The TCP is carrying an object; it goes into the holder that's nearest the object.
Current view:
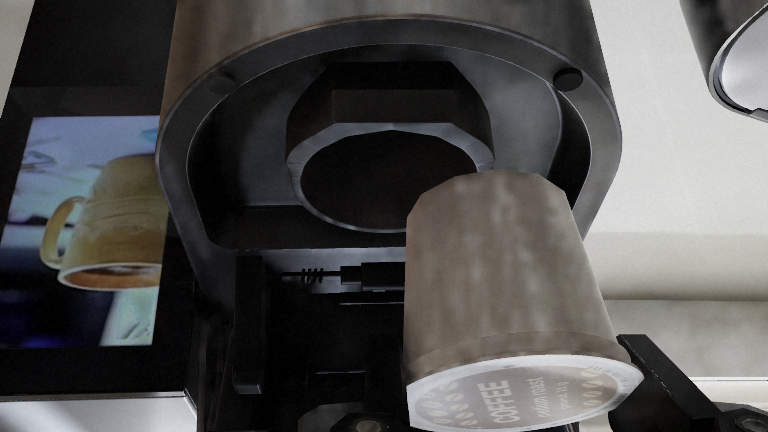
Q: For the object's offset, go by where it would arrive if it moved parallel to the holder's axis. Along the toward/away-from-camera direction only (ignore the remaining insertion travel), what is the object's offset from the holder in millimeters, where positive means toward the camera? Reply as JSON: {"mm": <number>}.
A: {"mm": 13}

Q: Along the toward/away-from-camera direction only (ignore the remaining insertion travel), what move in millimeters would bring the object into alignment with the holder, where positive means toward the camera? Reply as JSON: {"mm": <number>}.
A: {"mm": -13}

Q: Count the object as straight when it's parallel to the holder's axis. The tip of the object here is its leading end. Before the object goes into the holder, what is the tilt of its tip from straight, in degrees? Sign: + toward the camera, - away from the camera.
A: +2°

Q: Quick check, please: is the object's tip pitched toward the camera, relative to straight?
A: Yes

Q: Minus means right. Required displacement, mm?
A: 23 mm

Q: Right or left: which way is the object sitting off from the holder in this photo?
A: right

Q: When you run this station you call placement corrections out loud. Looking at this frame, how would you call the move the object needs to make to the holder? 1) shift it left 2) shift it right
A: 1
